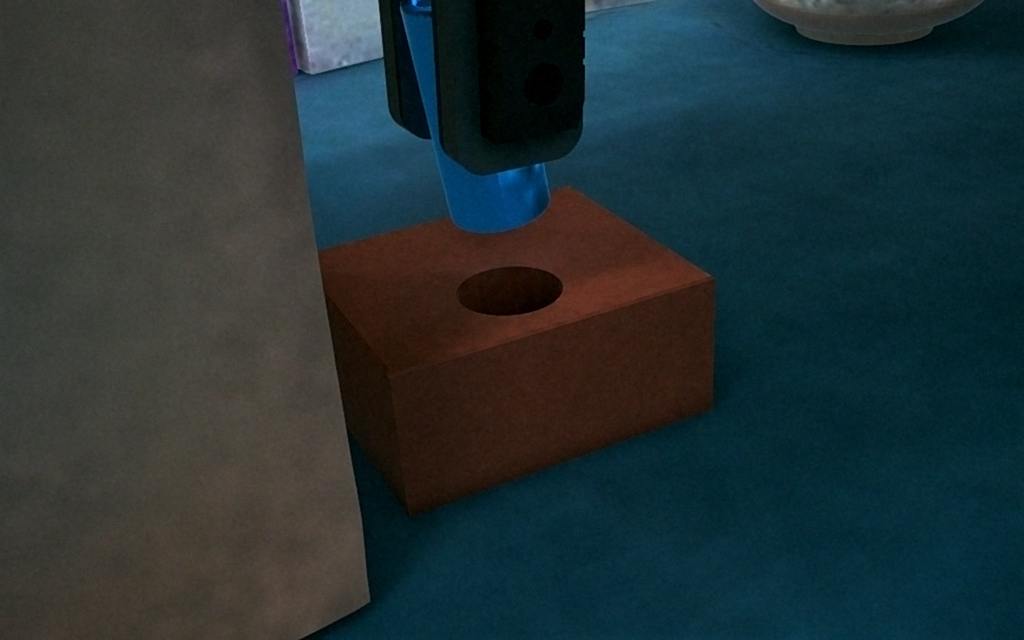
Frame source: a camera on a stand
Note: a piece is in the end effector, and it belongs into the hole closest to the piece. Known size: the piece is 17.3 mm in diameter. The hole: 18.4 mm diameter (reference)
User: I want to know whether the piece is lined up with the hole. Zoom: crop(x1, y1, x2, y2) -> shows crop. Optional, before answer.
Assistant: crop(380, 130, 610, 360)
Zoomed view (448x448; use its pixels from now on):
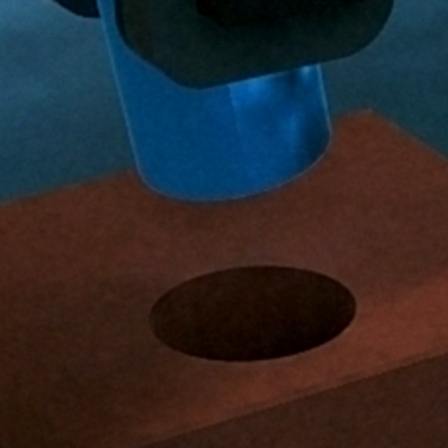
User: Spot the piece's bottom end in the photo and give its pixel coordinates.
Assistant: (235, 152)
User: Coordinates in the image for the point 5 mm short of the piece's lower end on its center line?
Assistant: (224, 102)
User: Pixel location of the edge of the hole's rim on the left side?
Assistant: (148, 319)
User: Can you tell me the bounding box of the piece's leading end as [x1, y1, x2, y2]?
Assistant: [139, 106, 331, 202]
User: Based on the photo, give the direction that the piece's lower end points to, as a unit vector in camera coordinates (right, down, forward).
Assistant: [0.18, 0.82, 0.54]
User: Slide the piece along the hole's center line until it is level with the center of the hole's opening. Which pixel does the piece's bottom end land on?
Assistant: (245, 283)
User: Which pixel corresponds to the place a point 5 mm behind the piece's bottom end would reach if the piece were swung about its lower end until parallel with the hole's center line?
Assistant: (231, 99)
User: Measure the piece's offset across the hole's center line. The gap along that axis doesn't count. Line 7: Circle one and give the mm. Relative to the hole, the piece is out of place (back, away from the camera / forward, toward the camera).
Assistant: Back, away from the camera, 5.7 mm
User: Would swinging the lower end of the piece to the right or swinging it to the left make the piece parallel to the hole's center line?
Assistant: Left
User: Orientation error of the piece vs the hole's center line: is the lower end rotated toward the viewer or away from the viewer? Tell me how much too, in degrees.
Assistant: Away, 4 degrees
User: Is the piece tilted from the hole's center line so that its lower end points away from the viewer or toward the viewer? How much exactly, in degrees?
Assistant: Away, 4 degrees
